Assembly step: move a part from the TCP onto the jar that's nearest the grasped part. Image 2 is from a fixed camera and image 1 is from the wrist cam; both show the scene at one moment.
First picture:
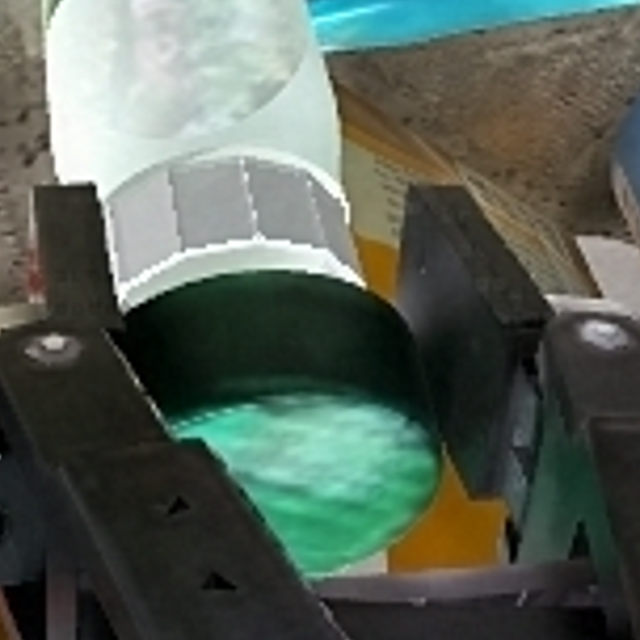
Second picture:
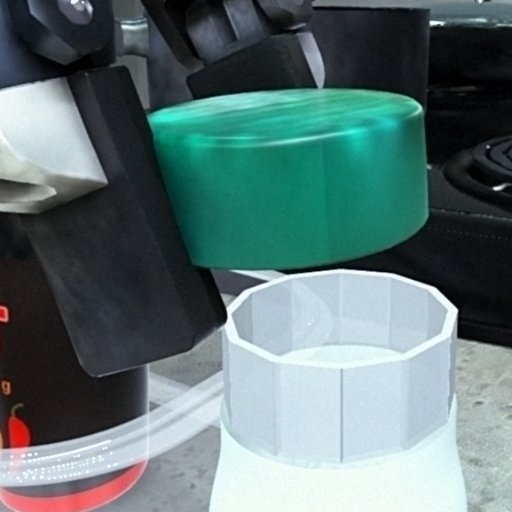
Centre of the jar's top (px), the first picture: (232, 328)
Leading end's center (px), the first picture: (247, 382)
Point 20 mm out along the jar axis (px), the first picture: (257, 458)
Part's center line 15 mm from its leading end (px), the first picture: (264, 485)
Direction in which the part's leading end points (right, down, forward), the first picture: [-0.07, -0.65, 0.76]
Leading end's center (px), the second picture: (291, 221)
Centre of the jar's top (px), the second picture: (341, 311)
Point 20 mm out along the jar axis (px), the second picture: (341, 186)
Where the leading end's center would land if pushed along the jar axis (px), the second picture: (293, 306)
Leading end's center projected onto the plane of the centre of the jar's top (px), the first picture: (229, 292)

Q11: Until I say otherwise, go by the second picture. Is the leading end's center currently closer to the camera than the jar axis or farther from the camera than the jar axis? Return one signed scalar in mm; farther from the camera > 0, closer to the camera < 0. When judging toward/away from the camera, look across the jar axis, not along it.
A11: 2

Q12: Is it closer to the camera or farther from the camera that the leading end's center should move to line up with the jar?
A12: Closer

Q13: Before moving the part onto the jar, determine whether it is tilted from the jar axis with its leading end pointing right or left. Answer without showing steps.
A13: Right

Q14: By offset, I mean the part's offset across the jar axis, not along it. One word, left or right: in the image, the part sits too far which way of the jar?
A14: left

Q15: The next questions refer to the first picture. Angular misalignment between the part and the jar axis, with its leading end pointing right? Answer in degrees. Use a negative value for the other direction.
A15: 1
